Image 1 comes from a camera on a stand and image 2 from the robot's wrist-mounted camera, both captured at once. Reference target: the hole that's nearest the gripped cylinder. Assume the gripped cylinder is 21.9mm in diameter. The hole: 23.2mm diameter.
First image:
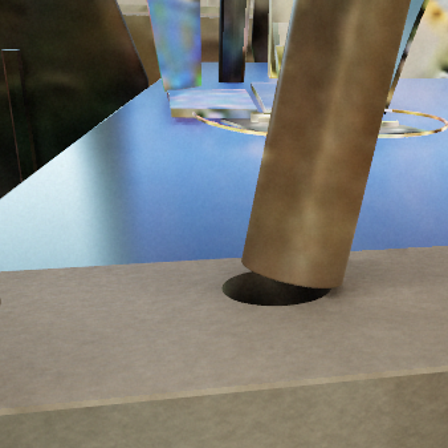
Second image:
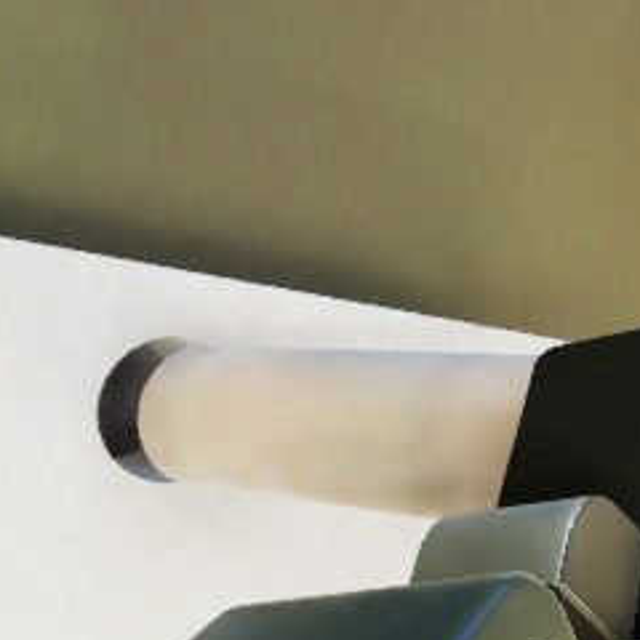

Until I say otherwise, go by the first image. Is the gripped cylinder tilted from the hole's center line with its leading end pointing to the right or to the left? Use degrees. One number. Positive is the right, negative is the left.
-13

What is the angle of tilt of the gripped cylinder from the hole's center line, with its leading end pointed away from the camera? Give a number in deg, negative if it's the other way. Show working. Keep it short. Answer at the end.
If it were straight, the gripped cylinder would be seen about 71° from end-on
It's seen about 77° from end-on
Its tail end leans 77 - 71 = 6° further from the camera, so its leading end points nearer to the camera
Final answer: -6

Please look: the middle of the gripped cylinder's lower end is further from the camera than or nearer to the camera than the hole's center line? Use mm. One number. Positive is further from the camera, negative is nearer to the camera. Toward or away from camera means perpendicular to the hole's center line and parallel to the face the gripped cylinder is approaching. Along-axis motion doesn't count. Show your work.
The first image: leading end at [292, 272], hole at [277, 286]
The second image: leading end at [200, 414], hole at [173, 409]
Let g be the gap along the axis, d the offset away from the first image's camera, and s the offset to the right in the first image
s ≈ 3.3 mm
In the first image it looks 3.0 mm out along the axis: 0.94 g + 0.34 d = 3.0
In the second image it looks -0.1 mm across the axis (down is positive): -1.0 d + 0.06 s = -0.1
Solving: g = 3.1 mm, d = 0.3 mm
Final answer: 0.3

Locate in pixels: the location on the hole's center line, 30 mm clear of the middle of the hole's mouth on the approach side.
[273, 143]

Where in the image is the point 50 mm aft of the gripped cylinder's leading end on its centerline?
[346, 26]

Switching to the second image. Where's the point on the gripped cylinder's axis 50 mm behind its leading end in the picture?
[424, 433]

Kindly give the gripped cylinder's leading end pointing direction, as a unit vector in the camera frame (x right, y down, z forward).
[-0.80, 0.01, 0.59]

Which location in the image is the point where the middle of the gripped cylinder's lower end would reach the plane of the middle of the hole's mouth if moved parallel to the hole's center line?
[193, 412]

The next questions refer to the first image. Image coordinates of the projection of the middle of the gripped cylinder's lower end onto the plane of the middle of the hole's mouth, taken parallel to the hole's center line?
[292, 285]

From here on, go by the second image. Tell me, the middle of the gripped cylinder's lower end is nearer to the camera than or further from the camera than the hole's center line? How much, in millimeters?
further, 3.3 mm

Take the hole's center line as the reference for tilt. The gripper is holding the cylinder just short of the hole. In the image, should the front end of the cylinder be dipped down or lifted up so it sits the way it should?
up

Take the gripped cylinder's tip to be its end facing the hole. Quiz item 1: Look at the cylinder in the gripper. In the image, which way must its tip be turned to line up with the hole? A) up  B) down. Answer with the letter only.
A
